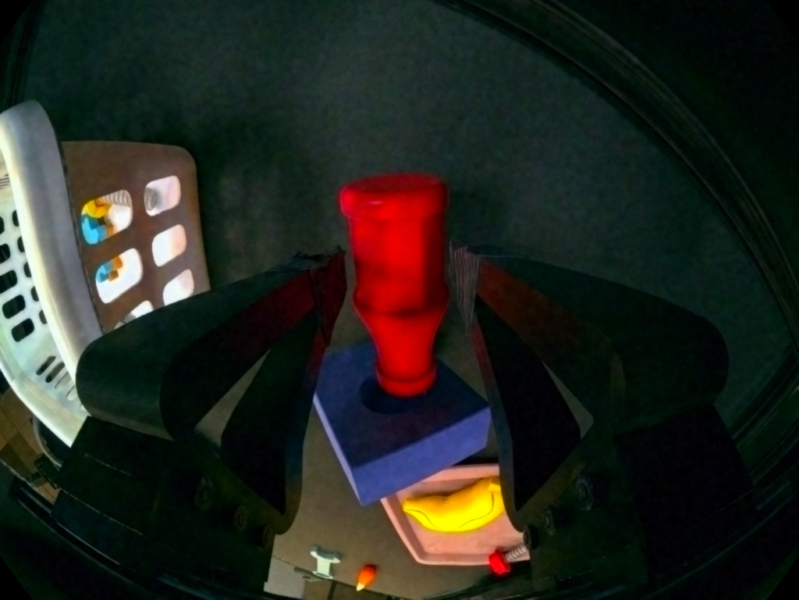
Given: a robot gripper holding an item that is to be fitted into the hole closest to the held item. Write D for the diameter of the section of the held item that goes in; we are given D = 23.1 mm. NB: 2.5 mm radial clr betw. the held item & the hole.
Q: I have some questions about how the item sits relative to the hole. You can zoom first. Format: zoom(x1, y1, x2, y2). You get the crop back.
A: zoom(270, 140, 640, 510)
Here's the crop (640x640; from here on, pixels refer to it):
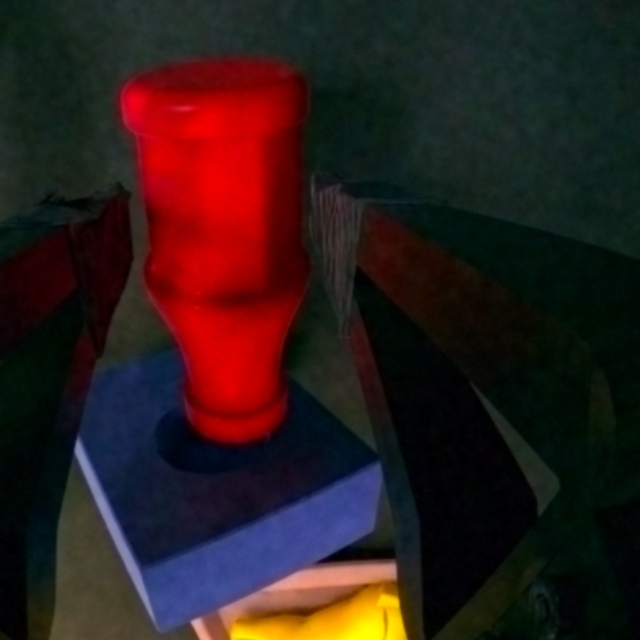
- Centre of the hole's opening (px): (211, 432)
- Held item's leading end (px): (236, 409)
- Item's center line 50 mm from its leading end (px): (223, 210)
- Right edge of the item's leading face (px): (285, 404)
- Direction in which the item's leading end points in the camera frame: [0.06, 0.86, 0.51]
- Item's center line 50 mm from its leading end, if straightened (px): (221, 201)
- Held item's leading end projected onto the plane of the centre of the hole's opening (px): (238, 431)
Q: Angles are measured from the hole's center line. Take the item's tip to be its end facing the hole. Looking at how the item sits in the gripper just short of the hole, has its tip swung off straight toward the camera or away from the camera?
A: Its tip has swung 5.3° away from the camera.
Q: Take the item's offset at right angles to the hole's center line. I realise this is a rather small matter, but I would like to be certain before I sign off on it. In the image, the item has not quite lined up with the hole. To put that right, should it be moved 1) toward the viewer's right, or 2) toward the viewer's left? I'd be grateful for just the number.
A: 2
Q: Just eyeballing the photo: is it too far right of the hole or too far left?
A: It's too far right.
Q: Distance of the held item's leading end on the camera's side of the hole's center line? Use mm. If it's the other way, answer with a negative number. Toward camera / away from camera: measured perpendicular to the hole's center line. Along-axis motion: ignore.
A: 0
